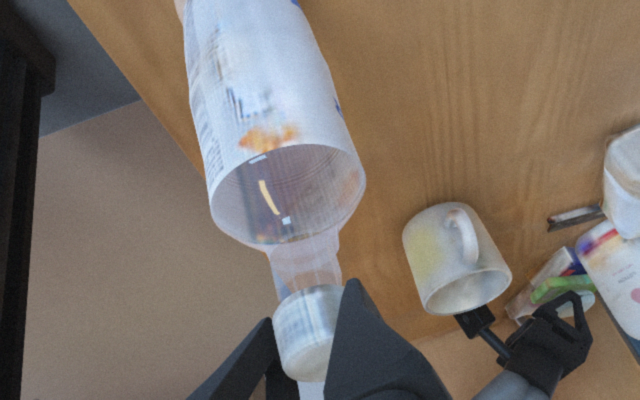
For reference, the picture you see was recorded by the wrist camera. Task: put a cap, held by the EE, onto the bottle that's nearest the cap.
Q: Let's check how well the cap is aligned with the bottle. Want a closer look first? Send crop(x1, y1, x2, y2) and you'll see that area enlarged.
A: crop(190, 210, 370, 390)
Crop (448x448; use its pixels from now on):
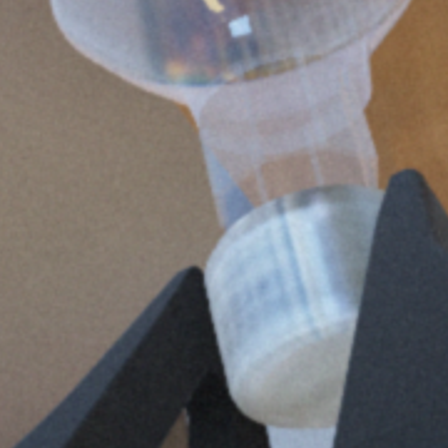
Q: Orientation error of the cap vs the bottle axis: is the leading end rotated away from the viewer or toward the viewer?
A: away
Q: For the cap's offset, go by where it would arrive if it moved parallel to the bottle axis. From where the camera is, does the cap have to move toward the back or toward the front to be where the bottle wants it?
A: back
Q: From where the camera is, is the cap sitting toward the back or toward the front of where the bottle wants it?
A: front
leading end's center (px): (312, 244)
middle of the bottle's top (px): (297, 192)
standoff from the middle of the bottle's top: 9 mm
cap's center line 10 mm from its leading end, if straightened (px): (331, 314)
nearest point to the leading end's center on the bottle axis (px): (312, 249)
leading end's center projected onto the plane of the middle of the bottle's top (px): (297, 186)
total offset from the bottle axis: 2 mm
